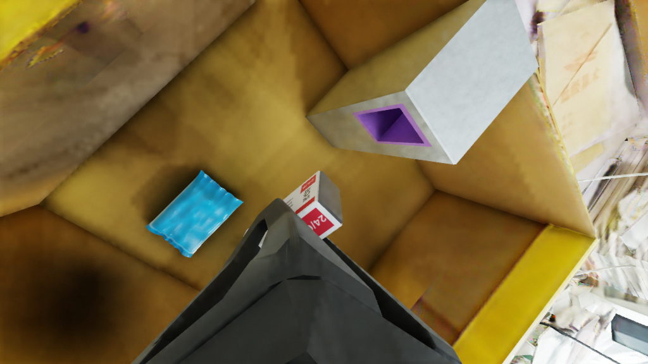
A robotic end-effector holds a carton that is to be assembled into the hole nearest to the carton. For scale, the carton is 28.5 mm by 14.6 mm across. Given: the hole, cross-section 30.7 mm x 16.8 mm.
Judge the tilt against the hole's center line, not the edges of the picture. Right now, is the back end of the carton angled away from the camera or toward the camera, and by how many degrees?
Away from the camera, 22 degrees
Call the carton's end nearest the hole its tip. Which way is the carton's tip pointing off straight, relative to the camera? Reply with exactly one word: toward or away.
toward
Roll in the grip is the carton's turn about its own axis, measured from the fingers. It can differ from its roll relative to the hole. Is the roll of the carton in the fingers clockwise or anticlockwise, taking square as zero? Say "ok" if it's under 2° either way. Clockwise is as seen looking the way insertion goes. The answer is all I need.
Anticlockwise
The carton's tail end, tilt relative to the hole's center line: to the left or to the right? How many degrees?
Left, 10°
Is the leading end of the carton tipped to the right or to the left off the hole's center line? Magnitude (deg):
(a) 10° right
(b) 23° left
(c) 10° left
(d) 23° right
a
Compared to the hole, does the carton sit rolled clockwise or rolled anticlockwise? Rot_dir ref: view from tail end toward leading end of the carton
Anticlockwise
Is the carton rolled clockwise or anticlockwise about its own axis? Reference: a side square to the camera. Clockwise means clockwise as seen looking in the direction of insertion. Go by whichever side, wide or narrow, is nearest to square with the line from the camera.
Clockwise
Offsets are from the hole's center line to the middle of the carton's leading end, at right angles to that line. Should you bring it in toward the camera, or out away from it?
In toward the camera
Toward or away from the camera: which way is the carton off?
Away from the camera
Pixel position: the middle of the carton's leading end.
(331, 193)
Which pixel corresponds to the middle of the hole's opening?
(386, 127)
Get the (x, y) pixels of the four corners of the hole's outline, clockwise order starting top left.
(356, 114), (399, 107), (424, 143), (377, 141)
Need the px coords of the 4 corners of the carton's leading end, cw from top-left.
(320, 168), (340, 189), (344, 224), (318, 198)
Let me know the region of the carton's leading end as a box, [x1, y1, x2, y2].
[318, 168, 344, 224]
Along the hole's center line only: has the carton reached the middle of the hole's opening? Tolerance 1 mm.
No
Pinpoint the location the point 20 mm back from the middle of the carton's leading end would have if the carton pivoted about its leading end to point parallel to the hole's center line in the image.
(299, 229)
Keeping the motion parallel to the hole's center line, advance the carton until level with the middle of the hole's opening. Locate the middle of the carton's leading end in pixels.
(384, 134)
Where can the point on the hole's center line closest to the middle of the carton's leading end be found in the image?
(329, 190)
